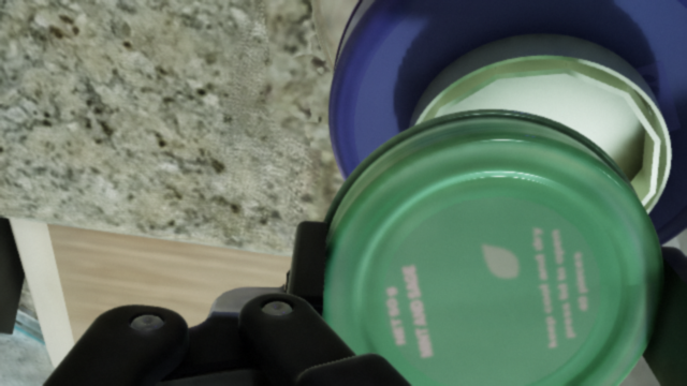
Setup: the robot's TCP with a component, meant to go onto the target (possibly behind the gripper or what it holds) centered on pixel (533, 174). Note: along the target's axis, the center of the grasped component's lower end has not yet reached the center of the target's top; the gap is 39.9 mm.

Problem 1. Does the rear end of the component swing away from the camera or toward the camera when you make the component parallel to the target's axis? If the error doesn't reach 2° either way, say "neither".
away

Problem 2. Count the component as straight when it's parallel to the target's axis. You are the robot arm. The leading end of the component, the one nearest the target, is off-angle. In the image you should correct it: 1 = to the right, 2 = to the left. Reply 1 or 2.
1

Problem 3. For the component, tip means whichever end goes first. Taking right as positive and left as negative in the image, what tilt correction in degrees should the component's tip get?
9.2°

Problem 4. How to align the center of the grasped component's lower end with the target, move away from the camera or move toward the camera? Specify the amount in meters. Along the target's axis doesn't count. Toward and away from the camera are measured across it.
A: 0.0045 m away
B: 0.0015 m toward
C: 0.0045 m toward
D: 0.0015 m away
A

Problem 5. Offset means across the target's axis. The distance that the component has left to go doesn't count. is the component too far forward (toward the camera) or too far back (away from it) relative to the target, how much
too far forward, 4.5 mm

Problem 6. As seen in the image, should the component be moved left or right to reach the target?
Right

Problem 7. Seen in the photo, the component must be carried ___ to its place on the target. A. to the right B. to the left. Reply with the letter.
A
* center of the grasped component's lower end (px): [480, 270]
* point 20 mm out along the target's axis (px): [538, 224]
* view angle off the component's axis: 26.4°
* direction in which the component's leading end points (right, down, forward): [0.02, -0.33, 0.95]
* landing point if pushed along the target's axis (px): [479, 164]
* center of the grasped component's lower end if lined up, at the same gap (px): [544, 282]
